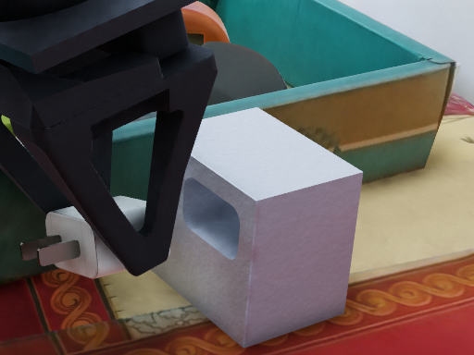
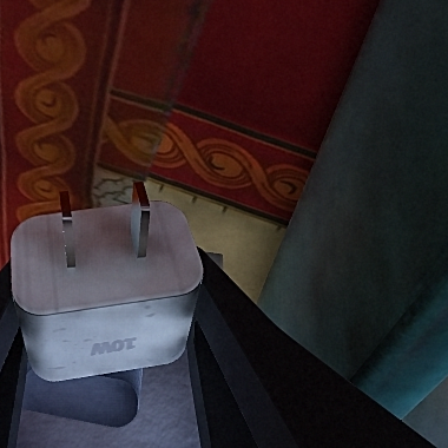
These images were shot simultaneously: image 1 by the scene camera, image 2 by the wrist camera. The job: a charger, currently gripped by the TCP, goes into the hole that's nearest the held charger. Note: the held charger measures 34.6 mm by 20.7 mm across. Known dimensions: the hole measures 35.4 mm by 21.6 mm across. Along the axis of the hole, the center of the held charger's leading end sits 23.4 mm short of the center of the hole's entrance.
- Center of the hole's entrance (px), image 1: (210, 217)
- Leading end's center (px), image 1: (144, 226)
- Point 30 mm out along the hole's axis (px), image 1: (140, 236)
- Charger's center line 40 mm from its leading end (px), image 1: (45, 250)
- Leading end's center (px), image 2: (104, 326)
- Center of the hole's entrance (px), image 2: (72, 370)
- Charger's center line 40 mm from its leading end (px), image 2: (103, 220)
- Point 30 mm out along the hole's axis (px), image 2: (67, 312)
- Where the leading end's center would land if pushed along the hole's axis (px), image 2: (104, 370)
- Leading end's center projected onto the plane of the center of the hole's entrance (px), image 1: (197, 212)
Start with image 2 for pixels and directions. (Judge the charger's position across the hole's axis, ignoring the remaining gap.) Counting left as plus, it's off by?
-8.1 mm
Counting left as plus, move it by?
8.1 mm
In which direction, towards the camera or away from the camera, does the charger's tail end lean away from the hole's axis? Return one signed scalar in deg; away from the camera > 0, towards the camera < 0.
-1
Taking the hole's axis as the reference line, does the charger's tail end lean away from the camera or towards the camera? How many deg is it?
Towards, 1°
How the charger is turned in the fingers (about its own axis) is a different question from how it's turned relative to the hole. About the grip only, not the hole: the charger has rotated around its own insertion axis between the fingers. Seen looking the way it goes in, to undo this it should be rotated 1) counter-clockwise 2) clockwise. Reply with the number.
2
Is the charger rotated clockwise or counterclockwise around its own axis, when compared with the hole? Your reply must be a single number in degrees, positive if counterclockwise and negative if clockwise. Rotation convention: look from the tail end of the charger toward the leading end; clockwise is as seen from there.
18
